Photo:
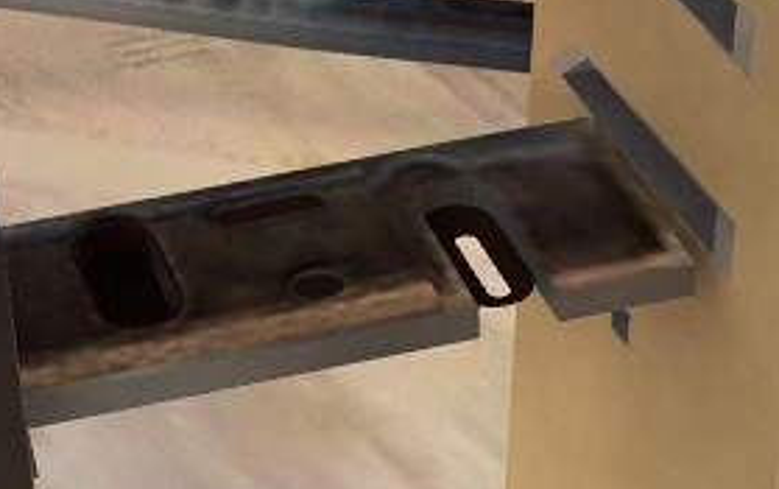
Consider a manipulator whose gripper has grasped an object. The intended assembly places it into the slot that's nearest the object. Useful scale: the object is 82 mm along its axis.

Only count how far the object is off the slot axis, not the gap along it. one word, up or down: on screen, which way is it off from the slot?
down

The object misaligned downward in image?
Yes

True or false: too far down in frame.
True

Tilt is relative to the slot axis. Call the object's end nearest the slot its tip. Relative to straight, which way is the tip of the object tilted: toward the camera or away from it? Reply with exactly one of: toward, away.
toward

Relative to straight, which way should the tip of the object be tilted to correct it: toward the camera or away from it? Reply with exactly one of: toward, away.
away

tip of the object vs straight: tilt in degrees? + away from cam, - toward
-5°
